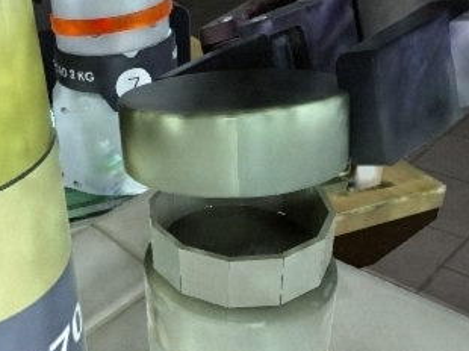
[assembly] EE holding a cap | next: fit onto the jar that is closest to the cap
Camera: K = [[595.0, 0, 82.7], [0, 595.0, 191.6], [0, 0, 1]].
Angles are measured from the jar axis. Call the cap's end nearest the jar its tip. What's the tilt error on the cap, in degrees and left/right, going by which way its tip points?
3° right
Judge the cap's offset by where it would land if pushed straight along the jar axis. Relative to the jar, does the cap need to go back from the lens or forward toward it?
Back from the lens, 1.8 mm.
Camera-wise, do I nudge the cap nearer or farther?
farther
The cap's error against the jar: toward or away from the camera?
Toward
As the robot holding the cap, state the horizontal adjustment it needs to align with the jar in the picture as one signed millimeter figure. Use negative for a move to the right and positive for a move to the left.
-1.5 mm
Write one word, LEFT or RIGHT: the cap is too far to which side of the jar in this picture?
LEFT
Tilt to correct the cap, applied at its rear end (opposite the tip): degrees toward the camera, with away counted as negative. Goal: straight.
11°
